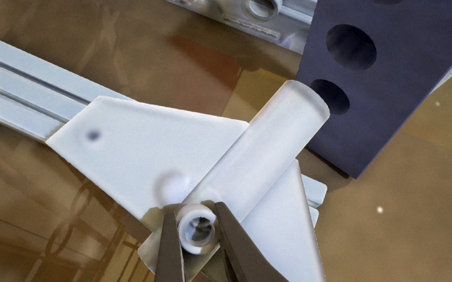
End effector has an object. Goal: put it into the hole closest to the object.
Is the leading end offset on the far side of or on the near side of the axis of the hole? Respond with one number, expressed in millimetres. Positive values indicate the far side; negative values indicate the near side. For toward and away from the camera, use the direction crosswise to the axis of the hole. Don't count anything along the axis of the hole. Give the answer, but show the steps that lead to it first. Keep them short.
Leading end at (307, 98), hole at (350, 48)
Gap along the axis ≈ 32.4 mm
Pushed straight in, it lands at (348, 51)
Its miss has a component of 3.2 px to the far side
Scale that way ≈ 1.66 px/mm
Offset = 3.2 / 1.66 = 1.9 mm
Answer: +1.9
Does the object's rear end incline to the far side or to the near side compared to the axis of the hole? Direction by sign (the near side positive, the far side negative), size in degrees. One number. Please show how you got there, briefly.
If it were straight, the object would be seen about 57° from end-on
It's seen about 69° from end-on
Its rear end leans 69 - 57 = 12° to the far side, so its leading end points to the near side
Answer: -12
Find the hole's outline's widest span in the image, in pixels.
56
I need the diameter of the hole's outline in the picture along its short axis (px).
41
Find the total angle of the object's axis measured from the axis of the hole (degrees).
13
